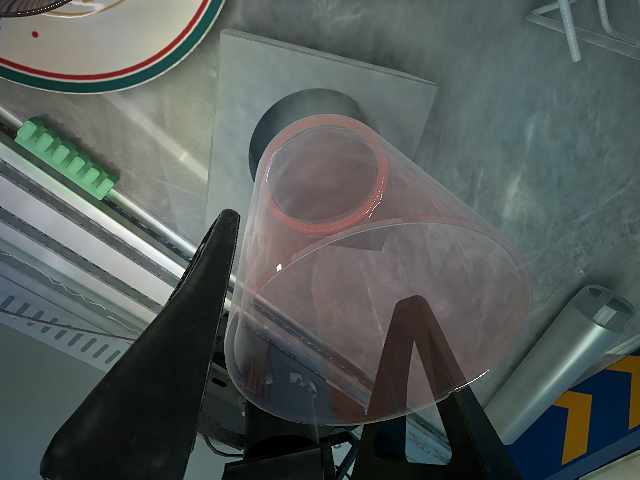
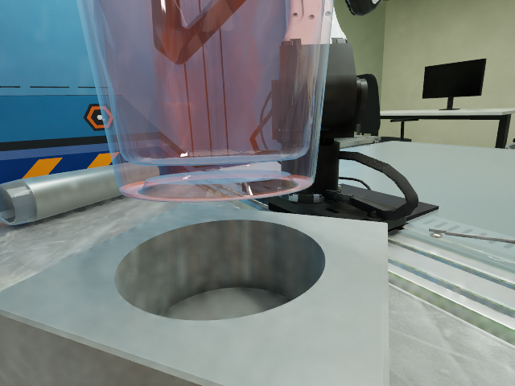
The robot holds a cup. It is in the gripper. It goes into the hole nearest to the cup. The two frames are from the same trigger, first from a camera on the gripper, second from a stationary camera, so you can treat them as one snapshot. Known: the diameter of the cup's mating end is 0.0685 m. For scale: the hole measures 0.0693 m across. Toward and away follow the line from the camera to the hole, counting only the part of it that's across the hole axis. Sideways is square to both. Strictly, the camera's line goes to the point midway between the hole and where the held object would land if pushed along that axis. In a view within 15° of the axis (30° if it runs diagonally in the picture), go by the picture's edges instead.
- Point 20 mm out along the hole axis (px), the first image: (322, 173)
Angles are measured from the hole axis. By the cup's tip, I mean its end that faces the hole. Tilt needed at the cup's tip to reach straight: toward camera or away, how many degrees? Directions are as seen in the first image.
Away, 6°
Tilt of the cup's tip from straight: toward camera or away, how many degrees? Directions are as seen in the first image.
Toward, 6°
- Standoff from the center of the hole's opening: 24 mm
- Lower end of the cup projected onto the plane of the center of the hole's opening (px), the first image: (316, 162)
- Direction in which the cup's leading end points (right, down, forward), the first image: [-0.16, -0.59, 0.79]
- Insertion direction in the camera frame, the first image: [-0.14, -0.50, 0.85]
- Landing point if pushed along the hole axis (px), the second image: (225, 253)
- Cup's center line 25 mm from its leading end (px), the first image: (333, 207)
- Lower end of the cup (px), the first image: (323, 179)
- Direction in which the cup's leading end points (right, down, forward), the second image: [0.03, 0.99, 0.15]
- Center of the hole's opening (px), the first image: (317, 160)
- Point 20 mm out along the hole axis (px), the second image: (219, 199)
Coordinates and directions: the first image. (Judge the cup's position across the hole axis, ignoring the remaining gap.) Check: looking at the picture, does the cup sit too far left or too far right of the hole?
Too far left
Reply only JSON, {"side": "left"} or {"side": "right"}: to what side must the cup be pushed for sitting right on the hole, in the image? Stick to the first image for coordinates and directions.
{"side": "right"}
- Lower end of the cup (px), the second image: (220, 186)
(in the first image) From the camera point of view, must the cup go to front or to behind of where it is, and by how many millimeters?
To front, 1 mm
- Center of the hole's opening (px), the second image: (223, 254)
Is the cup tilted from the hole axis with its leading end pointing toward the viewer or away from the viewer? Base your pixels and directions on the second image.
Toward
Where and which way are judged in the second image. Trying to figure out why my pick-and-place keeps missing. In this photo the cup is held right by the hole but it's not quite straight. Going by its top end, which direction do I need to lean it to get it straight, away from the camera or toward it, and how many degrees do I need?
Toward the camera, 6°
